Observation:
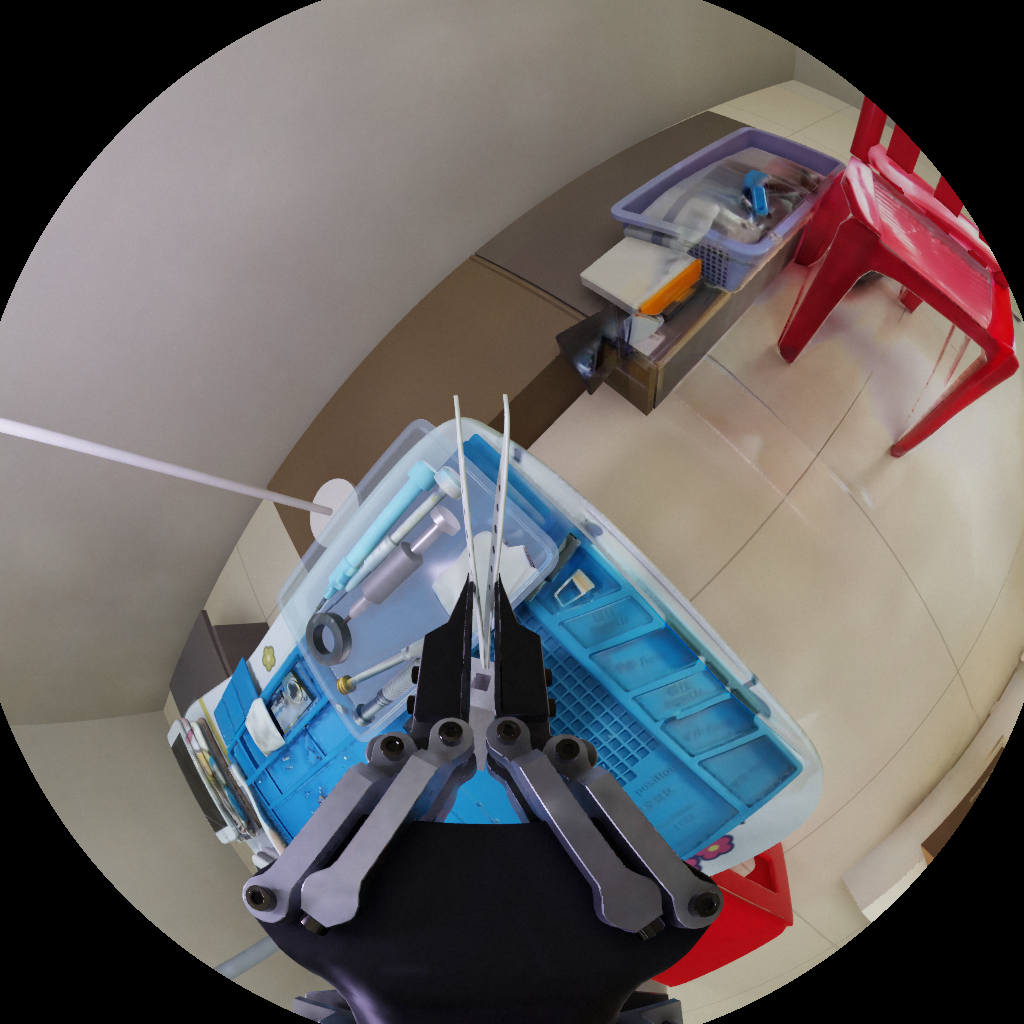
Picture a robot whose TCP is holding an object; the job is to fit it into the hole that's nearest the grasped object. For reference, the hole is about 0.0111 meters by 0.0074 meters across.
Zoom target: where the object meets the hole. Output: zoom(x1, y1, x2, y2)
zoom(420, 590, 560, 730)
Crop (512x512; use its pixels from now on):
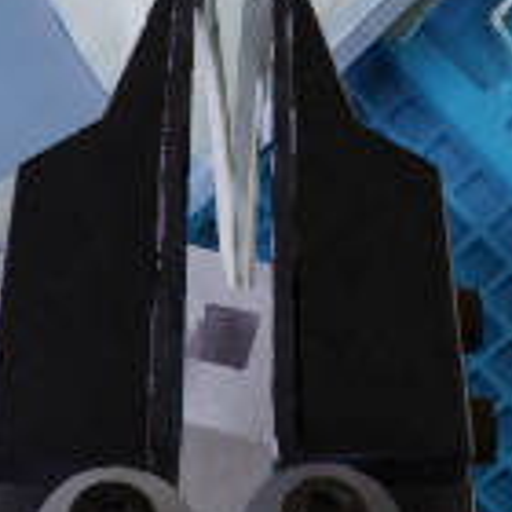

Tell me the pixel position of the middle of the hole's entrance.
(224, 335)

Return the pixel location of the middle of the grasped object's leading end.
(236, 265)

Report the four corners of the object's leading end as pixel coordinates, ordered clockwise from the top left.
(218, 244), (242, 241), (255, 287), (230, 291)

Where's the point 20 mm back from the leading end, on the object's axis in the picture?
(235, 148)

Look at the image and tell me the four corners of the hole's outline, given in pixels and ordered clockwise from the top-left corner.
(205, 301), (262, 314), (244, 371), (184, 356)

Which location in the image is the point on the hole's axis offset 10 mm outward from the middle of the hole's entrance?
(233, 275)

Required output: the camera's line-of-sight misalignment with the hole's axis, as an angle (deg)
48

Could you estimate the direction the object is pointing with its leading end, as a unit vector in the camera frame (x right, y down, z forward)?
[-0.04, 0.90, 0.44]

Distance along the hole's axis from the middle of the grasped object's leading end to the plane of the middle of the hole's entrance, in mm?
12 mm

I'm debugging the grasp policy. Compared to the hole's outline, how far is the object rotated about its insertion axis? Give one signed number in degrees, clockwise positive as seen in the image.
-24°

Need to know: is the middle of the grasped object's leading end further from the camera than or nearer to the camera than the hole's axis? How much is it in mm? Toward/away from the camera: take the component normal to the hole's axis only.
0 mm

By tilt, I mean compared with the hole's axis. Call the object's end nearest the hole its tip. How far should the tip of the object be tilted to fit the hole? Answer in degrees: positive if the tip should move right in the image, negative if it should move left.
-6°

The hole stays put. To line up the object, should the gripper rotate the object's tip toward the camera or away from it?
Rotate the tip 10° toward the camera.

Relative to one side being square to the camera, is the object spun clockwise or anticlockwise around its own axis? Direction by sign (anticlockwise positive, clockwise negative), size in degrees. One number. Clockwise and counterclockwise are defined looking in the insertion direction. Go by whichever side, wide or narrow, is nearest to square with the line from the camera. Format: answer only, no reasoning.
10
